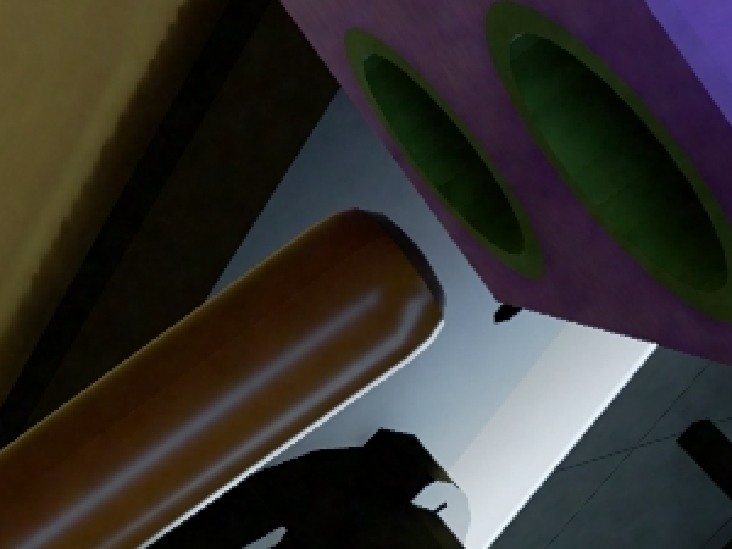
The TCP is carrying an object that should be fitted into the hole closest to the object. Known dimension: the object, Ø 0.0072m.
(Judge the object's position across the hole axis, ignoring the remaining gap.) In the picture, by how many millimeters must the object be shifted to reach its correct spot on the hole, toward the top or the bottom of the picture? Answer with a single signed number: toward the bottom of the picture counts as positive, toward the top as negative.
-2.9 mm
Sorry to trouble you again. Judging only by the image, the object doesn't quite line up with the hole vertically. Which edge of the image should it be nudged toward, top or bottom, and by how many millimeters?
Top, 2.9 mm
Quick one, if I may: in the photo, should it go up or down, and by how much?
Up, 2.9 mm
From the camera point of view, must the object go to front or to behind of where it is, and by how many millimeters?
To behind, 5.8 mm
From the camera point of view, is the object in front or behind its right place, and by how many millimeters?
In front, 5.8 mm
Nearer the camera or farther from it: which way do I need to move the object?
Farther from it.
